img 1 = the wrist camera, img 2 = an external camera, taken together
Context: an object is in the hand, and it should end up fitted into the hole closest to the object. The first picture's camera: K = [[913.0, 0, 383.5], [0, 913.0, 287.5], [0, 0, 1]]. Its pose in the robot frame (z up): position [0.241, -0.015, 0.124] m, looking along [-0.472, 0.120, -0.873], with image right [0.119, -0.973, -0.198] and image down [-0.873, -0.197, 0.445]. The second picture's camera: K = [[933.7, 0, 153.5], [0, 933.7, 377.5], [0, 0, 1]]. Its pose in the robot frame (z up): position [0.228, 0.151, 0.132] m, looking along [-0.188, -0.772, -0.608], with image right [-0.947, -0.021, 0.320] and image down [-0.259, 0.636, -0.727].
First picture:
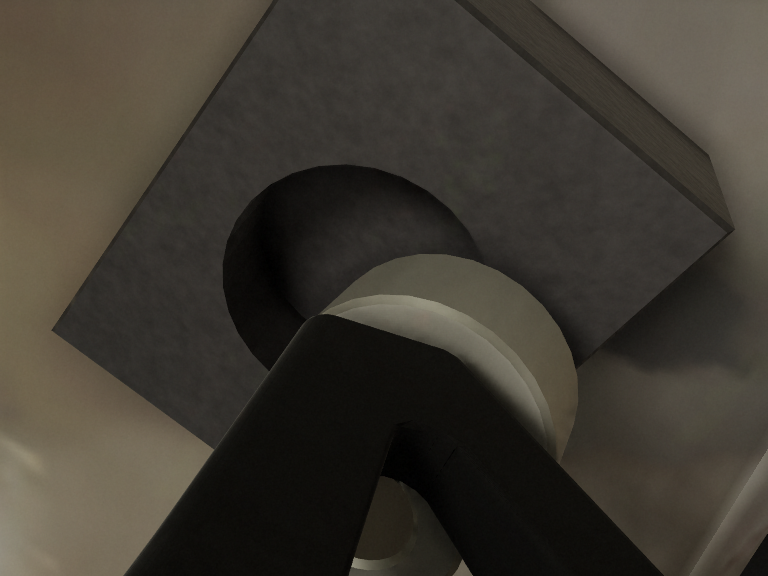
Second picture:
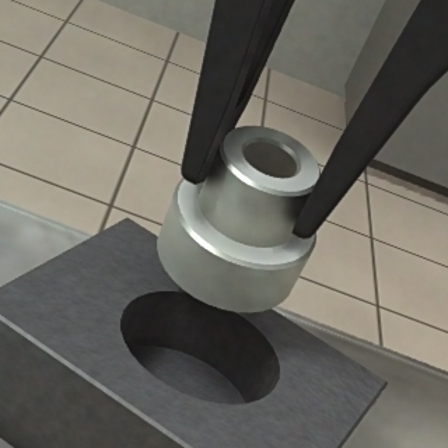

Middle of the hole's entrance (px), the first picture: (353, 295)
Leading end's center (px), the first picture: (444, 379)
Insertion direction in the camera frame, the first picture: [0.20, -0.45, 0.87]
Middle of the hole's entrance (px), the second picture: (201, 344)
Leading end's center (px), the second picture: (226, 259)
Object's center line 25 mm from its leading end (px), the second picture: (269, 161)
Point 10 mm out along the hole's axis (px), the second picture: (219, 305)
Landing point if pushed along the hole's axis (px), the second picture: (204, 307)
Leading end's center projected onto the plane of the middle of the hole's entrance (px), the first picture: (458, 324)
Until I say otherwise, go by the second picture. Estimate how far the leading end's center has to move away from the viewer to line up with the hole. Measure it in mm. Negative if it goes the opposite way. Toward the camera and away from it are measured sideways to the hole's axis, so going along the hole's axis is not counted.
-13.2
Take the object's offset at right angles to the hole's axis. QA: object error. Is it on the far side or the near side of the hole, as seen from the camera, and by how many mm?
Far side, 13.2 mm
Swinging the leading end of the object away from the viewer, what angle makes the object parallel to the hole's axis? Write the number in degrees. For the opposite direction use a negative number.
-10.4
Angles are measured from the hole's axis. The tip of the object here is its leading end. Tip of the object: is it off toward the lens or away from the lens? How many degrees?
Away from the lens, 10.4°
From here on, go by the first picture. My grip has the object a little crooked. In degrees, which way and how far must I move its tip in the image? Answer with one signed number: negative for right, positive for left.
10.3°
